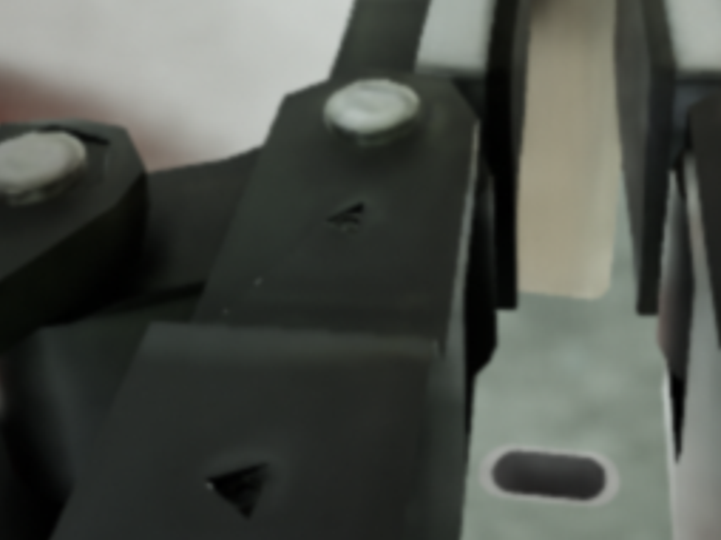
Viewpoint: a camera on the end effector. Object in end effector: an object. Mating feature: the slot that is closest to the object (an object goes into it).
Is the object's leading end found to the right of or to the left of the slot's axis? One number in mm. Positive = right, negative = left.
0.4

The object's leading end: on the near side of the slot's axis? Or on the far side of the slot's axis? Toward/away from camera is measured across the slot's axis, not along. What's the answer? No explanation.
far side

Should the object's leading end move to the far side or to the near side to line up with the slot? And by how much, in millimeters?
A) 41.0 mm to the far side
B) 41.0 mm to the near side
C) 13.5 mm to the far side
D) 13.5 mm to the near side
D

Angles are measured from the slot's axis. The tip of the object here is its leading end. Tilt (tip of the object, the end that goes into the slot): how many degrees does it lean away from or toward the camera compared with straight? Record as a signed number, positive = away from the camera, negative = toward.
6.5°

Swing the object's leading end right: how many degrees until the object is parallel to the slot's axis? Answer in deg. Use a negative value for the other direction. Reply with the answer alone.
1.0
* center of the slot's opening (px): [549, 474]
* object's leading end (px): [554, 283]
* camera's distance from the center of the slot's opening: 17.3 cm
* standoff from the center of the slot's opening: 21.3 mm
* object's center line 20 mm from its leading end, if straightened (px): [556, 175]
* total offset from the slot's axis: 13.5 mm
